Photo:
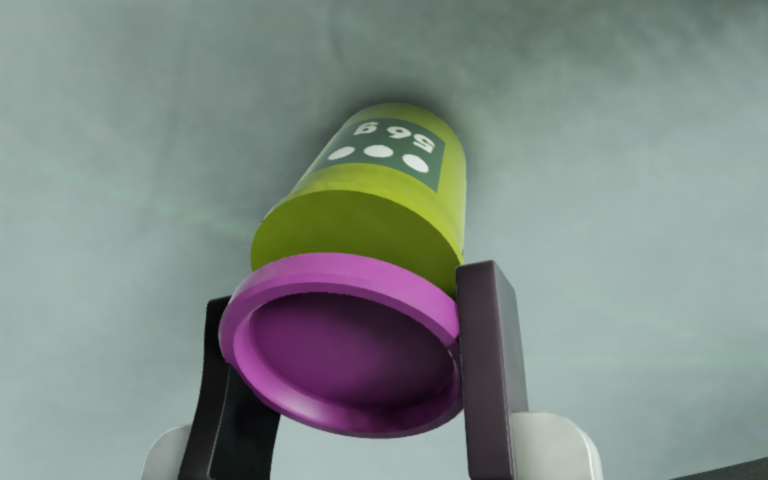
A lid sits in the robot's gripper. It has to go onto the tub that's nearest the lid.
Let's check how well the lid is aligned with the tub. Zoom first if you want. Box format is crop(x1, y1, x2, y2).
crop(170, 110, 540, 480)
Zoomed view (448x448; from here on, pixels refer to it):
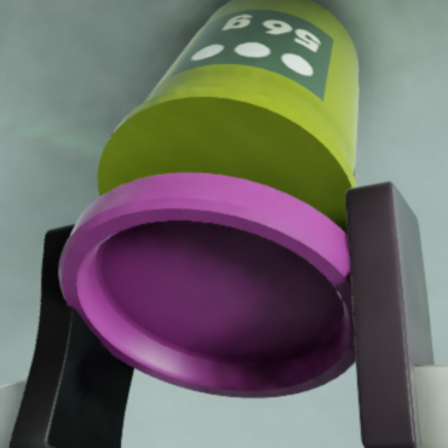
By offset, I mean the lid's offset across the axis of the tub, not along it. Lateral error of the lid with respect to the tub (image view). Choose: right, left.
Right
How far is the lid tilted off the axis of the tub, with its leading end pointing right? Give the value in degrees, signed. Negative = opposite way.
-2
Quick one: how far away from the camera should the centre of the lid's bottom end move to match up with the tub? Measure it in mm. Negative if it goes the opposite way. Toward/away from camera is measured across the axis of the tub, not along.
-3
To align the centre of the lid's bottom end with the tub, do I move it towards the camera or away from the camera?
towards
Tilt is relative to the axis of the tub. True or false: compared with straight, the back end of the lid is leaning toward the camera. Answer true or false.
false
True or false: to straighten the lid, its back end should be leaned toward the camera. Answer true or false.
true
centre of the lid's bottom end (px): [220, 283]
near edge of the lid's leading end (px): [254, 179]
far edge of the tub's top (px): [200, 291]
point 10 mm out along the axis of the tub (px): [211, 248]
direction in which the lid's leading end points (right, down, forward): [0.16, -0.67, 0.73]
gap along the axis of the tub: 15 mm
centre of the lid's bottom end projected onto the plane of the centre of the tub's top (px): [238, 223]
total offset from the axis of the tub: 4 mm
